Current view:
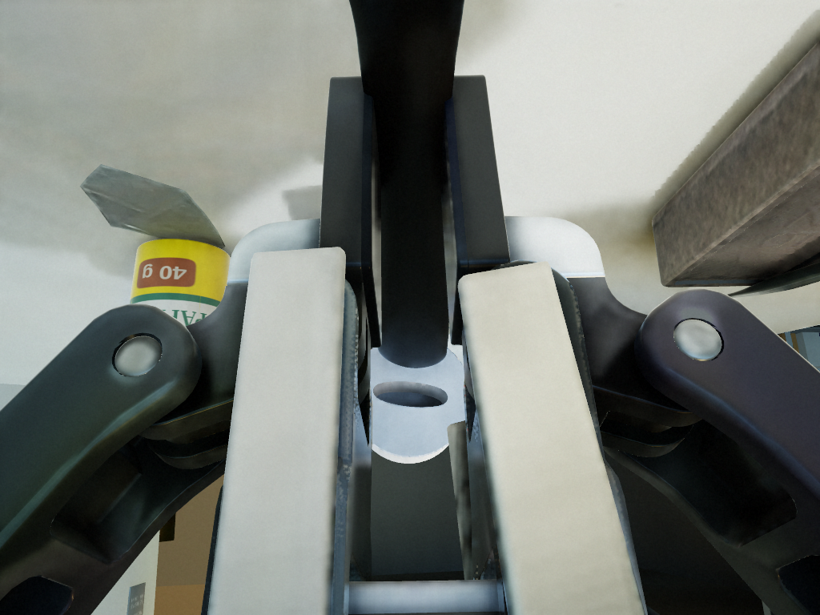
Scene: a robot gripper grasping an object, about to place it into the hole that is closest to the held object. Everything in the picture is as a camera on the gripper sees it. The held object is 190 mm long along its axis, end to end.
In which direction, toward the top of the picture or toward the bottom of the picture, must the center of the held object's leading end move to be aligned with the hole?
down
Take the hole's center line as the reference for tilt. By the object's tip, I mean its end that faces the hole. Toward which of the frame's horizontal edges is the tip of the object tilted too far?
Toward the bottom edge
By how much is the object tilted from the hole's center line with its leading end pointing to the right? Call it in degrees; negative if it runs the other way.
+1
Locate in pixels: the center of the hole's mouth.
(410, 394)
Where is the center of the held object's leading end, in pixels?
(411, 364)
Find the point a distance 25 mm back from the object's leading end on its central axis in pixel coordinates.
(412, 326)
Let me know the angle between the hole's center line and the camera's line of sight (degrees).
9
